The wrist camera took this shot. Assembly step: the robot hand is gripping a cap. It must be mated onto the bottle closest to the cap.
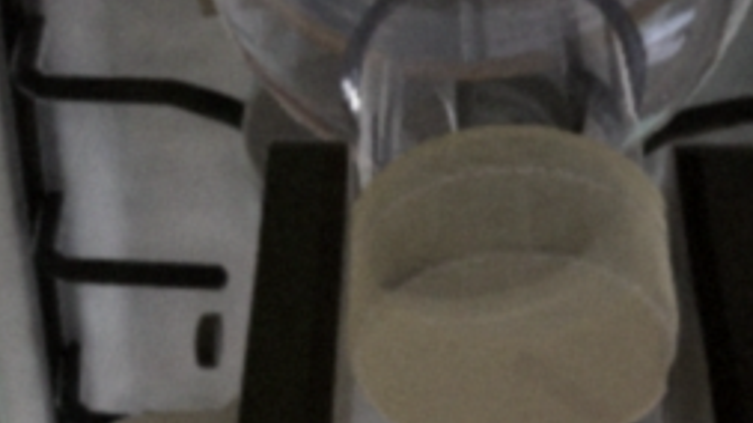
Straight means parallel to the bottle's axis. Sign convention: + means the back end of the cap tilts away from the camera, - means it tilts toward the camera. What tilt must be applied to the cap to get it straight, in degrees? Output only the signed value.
-5.5
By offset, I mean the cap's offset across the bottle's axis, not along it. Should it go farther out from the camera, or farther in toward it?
Farther in toward the camera, 4.1 mm.
